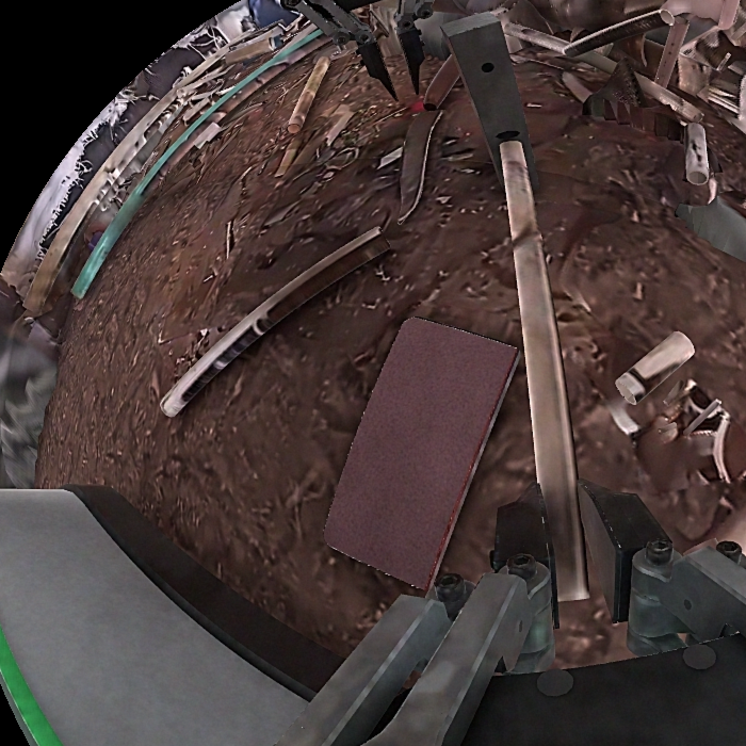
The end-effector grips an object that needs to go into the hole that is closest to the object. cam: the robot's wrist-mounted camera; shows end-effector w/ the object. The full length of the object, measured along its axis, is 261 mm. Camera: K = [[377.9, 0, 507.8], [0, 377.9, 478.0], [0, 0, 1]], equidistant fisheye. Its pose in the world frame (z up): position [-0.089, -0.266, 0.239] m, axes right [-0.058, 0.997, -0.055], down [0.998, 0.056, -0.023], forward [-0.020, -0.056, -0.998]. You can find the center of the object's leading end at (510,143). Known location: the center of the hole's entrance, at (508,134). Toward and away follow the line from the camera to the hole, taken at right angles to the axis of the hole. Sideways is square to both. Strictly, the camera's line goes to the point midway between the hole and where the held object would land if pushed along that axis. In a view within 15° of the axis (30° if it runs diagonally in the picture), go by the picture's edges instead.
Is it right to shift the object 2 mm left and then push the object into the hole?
Not yet. That move goes the wrong way. Tilt the object's back end 7.5° right and 14.7° away from the camera, pivoting on its leading end. Move the object 2 mm right. Then push it straight in.
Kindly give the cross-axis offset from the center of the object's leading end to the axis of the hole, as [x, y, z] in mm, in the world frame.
[-0.6, 1.7, -0.2]
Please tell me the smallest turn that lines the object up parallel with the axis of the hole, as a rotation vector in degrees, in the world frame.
[-4, 11, 12]
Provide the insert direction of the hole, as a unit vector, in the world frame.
[-0.94, -0.34, 0.00]
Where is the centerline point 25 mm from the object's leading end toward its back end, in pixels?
(513,160)
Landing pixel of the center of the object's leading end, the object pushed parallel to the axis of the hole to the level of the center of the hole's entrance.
(505,135)
